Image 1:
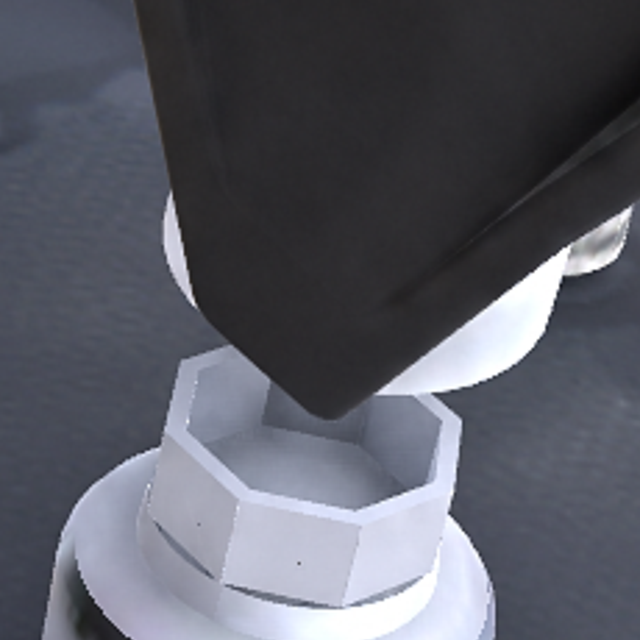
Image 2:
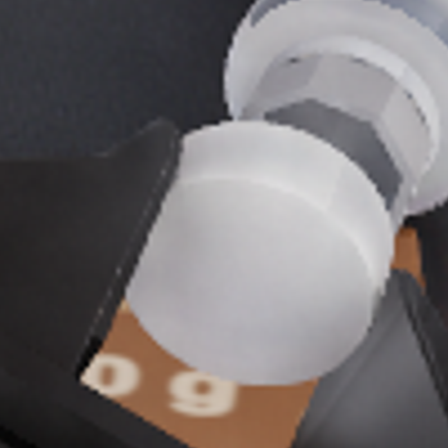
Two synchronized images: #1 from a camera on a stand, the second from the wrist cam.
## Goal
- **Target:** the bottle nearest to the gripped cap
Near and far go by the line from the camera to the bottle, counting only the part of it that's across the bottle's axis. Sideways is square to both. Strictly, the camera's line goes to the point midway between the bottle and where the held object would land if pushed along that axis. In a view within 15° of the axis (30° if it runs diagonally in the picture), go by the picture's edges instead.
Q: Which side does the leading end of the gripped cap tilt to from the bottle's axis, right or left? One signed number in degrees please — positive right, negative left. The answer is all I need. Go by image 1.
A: -1.1
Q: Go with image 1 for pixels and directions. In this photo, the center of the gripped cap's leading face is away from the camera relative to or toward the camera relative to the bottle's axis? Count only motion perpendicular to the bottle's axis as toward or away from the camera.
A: Away
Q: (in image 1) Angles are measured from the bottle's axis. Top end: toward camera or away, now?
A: toward
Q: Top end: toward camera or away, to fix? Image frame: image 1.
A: away
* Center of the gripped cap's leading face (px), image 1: (356, 275)
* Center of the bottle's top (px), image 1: (316, 424)
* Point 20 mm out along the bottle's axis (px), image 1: (372, 191)
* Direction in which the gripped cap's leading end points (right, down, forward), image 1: [-0.27, 0.73, 0.62]
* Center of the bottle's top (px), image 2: (319, 172)
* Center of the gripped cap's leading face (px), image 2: (267, 222)
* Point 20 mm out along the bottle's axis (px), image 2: (260, 280)
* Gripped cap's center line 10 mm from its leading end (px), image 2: (246, 281)
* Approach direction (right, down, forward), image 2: [0.35, -0.57, 0.74]
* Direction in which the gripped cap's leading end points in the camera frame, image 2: [0.25, -0.60, 0.76]
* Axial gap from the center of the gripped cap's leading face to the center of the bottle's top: 11.6 mm
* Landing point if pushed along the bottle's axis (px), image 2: (301, 162)
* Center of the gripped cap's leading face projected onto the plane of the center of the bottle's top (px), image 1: (324, 407)
